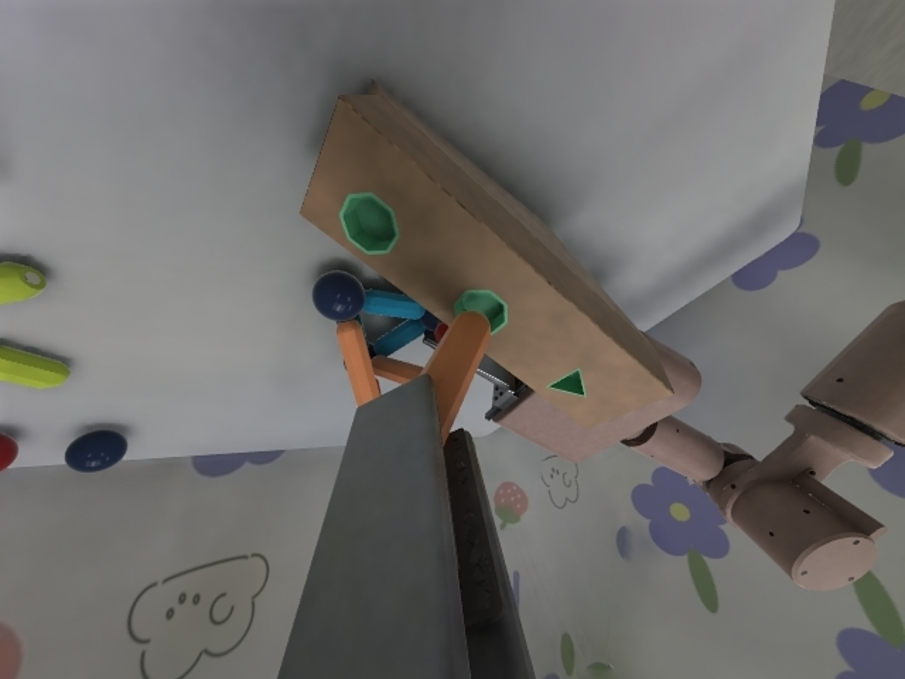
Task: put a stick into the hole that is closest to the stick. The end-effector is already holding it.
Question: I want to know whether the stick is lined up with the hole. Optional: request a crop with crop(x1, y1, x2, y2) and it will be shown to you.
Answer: crop(400, 300, 550, 450)
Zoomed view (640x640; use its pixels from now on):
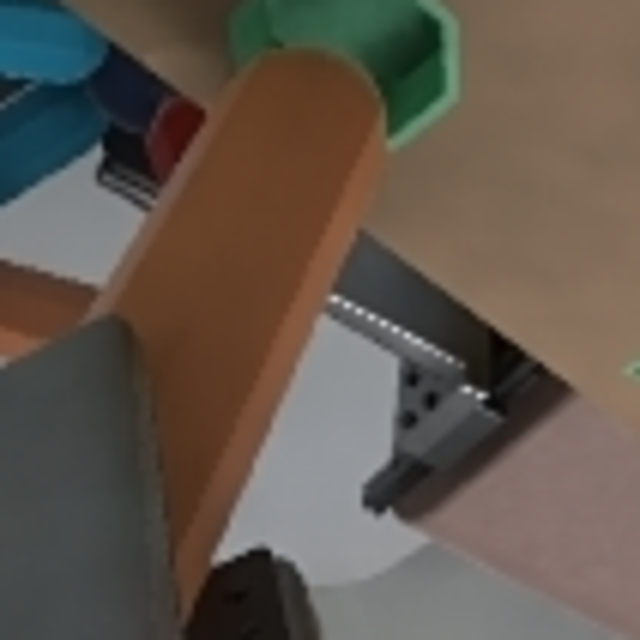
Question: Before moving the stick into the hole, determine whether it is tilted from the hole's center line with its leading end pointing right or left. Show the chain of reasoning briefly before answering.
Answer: Leading end at (325, 86)
30 mm back along its center line: (223, 282)
If it were straight, that would be at (269, 278)
The difference has a component of 44.0 px left
At about 11.08 px/mm, that's 44.0 / 11.08 = 4.0 mm
Its back end leans asin(4.0 / 30) = 8° that way, so its leading end points right
So: Right
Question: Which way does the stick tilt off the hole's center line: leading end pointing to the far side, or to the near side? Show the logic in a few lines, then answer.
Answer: If it were straight, the stick would be seen about 36° from end-on
It's seen about 42° from end-on
Its back end leans 42 - 36 = 6° to the far side, so its leading end points to the near side
So: Near side
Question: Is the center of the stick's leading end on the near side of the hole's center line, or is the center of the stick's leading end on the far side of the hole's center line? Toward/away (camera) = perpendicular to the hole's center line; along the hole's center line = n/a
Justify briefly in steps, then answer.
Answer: Leading end at (325, 86), hole at (343, 58)
Gap along the axis ≈ 2.7 mm
Pushed straight in, it lands at (329, 71)
Its miss has a component of 16.8 px to the far side
Scale that way ≈ 7.57 px/mm
Offset = 16.8 / 7.57 = 2.2 mm
So: Far side
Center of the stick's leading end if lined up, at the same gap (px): (339, 72)
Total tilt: 9°
